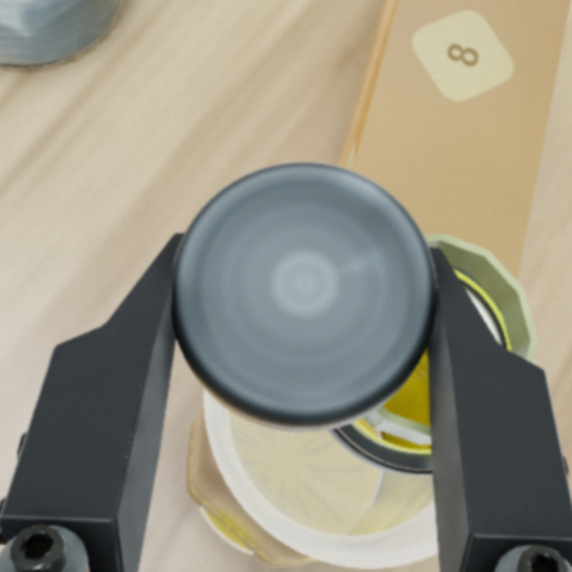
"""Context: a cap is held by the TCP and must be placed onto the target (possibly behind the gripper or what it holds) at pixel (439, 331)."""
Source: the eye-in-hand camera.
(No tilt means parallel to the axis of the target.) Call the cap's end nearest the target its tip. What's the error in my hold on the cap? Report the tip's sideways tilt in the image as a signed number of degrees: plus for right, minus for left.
8°
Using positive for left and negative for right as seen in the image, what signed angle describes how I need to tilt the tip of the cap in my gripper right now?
8°
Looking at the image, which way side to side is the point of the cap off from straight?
Right
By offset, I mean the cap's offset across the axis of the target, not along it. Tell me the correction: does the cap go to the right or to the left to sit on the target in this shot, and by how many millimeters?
To the right, 24.0 millimeters
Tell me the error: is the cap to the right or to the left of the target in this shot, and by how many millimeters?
To the left, 24.0 millimeters
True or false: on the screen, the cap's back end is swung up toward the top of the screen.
False
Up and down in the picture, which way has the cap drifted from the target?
Up
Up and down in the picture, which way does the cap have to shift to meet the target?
Down
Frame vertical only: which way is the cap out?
Toward the top
